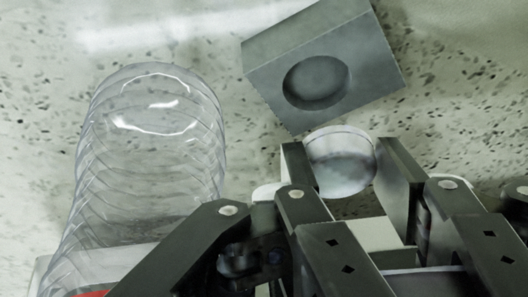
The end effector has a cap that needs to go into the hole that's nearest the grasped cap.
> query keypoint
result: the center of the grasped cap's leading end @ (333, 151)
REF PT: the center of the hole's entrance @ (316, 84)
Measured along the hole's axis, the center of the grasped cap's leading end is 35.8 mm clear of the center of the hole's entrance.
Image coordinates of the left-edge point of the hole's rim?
(282, 93)
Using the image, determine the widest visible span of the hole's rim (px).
70 px
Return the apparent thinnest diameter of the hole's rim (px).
54 px
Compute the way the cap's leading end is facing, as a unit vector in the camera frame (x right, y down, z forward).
[-0.08, -0.73, 0.68]
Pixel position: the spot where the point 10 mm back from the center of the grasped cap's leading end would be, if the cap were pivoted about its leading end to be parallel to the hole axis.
(339, 172)
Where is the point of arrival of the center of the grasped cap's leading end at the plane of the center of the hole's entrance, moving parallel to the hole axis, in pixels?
(318, 88)
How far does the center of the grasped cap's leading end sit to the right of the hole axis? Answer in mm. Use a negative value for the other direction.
0.2
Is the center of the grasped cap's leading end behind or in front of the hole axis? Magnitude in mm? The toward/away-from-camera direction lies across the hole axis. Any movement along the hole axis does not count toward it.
behind, 2.1 mm
